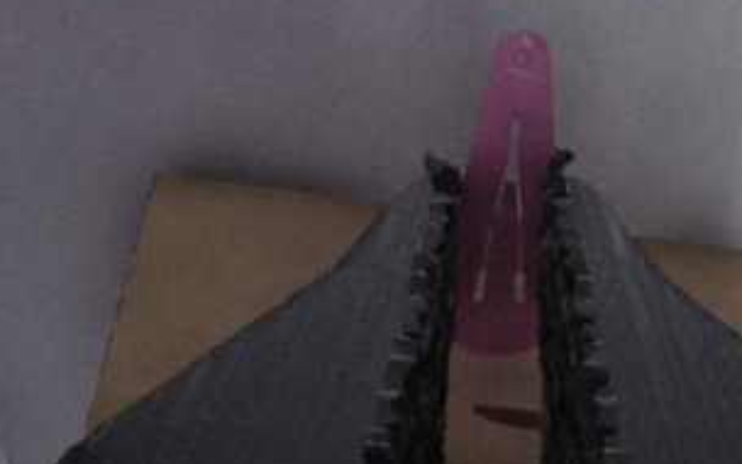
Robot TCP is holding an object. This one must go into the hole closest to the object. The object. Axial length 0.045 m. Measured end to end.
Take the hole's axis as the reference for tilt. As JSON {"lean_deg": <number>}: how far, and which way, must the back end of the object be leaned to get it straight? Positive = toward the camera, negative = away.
{"lean_deg": -11}

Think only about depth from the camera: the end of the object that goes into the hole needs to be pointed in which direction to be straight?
Toward the camera

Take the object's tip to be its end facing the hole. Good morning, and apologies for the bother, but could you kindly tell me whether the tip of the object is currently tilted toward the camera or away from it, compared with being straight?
Away

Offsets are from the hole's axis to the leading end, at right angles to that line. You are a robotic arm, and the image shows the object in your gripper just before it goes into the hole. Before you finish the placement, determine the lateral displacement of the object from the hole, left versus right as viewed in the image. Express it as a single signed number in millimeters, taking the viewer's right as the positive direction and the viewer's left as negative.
-5.9 mm

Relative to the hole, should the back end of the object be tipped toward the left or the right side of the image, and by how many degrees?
Toward the right side, 4 degrees

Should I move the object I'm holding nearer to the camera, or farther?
I should move it nearer.
